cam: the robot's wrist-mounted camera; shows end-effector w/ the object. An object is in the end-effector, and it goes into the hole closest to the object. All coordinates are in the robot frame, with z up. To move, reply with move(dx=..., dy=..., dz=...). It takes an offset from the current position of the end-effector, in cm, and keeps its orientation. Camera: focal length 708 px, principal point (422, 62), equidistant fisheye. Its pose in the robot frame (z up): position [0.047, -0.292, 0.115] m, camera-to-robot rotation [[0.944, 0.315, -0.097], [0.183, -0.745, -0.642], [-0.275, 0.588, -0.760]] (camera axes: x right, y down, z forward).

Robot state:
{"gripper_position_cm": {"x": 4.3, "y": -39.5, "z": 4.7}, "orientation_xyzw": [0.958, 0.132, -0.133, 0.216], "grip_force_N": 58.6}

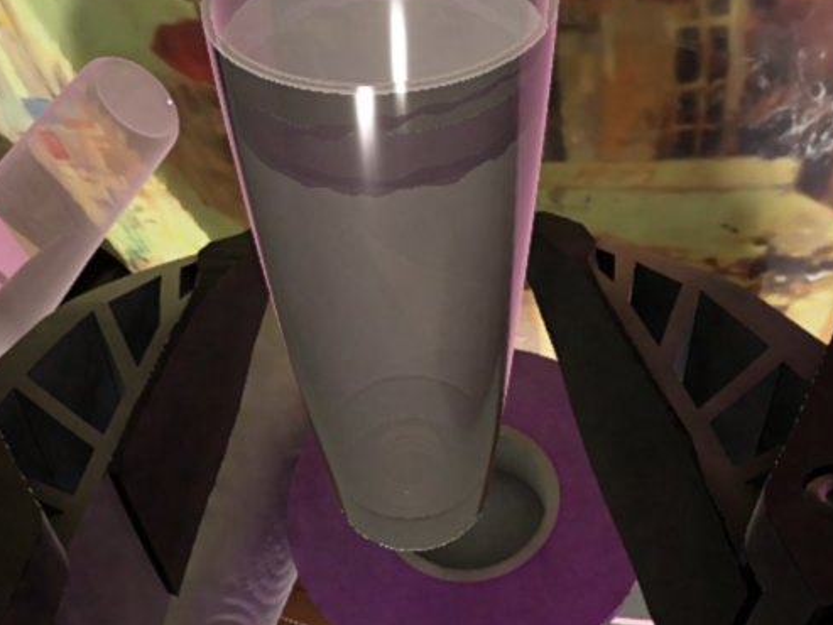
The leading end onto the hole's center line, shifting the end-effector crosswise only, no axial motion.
move(dx=1.4, dy=0.5, dz=0.0)
